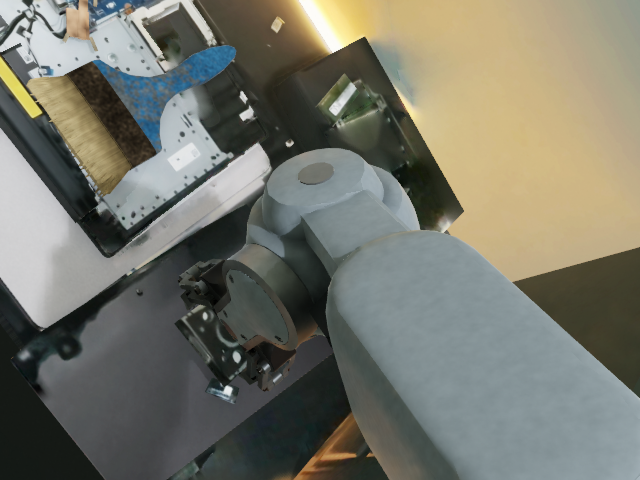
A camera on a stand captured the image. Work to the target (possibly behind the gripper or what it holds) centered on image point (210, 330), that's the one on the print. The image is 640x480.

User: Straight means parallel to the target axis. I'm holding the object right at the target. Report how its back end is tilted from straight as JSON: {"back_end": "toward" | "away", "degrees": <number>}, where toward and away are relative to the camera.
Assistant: {"back_end": "away", "degrees": 7}
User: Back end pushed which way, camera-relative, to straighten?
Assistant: Toward the camera.
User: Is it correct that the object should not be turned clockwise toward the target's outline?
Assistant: No
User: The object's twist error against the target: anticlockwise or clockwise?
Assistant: The twist error is anticlockwise.
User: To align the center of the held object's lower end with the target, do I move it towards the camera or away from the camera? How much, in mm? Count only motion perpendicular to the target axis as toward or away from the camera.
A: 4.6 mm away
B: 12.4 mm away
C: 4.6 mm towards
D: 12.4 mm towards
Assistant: D
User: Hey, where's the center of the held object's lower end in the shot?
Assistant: (231,329)
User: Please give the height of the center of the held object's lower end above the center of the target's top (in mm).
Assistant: 16.7 mm
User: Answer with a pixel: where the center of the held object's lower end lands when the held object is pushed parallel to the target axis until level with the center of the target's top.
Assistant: (223,332)
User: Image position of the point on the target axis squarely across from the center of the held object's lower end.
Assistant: (218,327)
